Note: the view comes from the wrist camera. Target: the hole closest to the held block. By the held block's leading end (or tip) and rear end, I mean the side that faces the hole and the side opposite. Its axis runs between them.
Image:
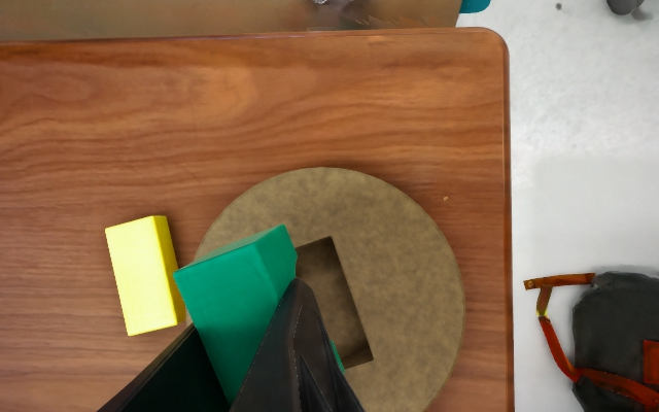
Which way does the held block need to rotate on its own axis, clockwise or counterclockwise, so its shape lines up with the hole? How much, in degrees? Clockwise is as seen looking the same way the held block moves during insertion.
Clockwise, 1°
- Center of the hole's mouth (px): [321, 307]
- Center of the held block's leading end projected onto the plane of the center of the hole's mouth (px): [298, 289]
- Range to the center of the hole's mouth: 18.6 cm

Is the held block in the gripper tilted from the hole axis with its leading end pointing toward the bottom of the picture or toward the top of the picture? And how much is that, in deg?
Up, 11°
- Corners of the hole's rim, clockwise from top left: [270, 256], [331, 235], [374, 360], [311, 380]

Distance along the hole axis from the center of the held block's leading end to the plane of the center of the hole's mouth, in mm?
Unclear from nearly end-on: probably 35 to 54 mm. A side view would help.
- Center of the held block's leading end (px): [281, 309]

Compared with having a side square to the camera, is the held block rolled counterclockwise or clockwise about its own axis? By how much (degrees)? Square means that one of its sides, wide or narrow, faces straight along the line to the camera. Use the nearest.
Clockwise, 33°
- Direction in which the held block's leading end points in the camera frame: [0.18, -0.15, 0.97]
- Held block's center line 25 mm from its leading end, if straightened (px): [264, 328]

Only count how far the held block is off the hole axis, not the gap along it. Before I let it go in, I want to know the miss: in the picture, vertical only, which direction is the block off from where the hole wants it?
Up

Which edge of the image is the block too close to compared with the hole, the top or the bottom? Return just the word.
top
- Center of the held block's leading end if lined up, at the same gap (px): [311, 332]

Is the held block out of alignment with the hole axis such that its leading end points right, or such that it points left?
Right
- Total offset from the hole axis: 14.2 mm
